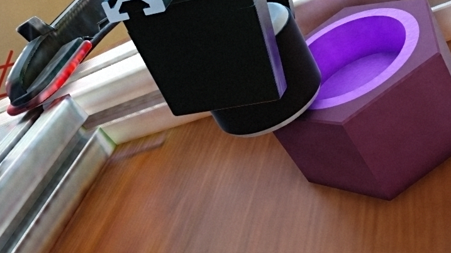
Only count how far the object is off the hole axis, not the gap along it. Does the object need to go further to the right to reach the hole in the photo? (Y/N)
Y
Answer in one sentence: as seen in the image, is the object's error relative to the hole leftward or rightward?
Its error is leftward.
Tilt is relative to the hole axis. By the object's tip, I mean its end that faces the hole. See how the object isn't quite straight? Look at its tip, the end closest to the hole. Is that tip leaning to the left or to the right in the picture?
Left
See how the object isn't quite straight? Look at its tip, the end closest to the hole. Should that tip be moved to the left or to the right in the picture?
Right
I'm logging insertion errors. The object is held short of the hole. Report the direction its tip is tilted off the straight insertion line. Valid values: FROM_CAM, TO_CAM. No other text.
TO_CAM
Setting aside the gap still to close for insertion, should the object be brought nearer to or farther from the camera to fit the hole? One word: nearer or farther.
farther
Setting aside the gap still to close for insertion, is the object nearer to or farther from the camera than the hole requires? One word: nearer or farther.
nearer
